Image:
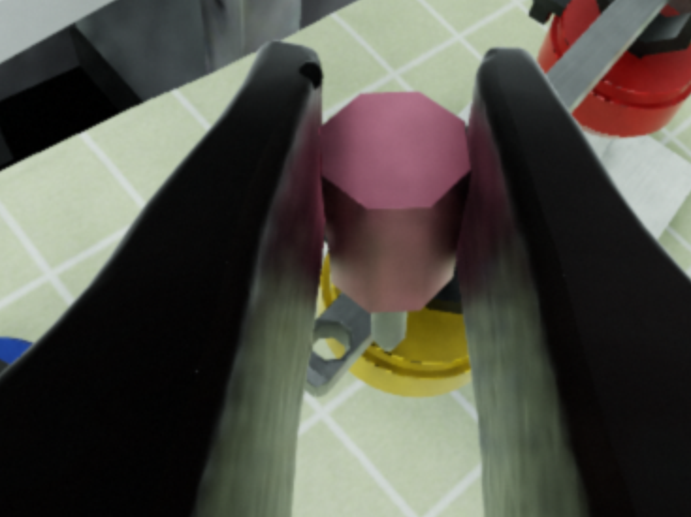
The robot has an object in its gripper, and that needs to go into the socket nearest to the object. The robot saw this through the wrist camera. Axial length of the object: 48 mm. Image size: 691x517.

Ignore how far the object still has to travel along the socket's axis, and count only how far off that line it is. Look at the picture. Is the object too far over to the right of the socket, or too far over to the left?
right
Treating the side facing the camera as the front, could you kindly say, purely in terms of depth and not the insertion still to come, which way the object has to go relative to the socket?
Toward the back
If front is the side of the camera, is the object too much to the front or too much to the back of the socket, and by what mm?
Too much to the front, 3 mm.
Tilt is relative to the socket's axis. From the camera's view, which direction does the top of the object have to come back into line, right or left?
Right
